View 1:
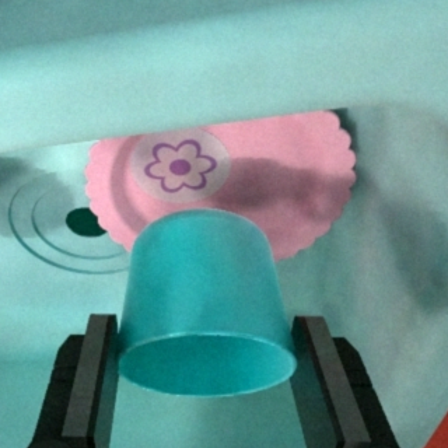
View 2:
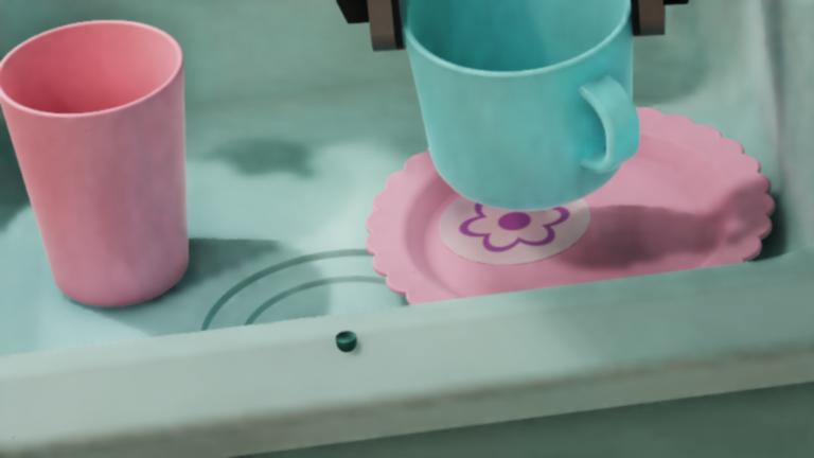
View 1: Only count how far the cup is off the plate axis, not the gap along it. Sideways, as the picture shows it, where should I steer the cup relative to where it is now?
Further right
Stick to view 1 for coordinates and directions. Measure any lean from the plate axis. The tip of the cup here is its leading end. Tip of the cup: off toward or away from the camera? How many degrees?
Toward, 6°
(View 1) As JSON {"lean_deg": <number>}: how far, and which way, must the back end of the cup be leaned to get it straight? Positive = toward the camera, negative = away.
{"lean_deg": 6}
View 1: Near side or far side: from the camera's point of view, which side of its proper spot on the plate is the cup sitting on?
Far side
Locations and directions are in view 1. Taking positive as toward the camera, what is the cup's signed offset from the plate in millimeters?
-3.8 mm
